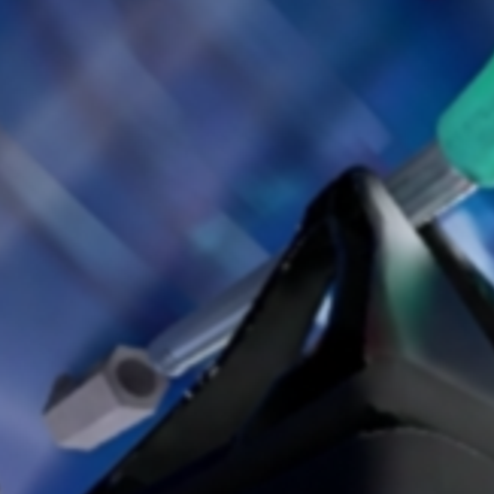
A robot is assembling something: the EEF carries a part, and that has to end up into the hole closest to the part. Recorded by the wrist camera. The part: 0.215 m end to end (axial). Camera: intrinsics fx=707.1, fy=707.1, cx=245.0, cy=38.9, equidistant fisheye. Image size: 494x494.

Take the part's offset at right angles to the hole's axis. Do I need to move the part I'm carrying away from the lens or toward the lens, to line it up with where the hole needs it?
I need to move it away from the lens.
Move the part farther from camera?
Yes
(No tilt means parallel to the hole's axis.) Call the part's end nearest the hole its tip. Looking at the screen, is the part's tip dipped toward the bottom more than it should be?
No
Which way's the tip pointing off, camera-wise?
Away from the camera.
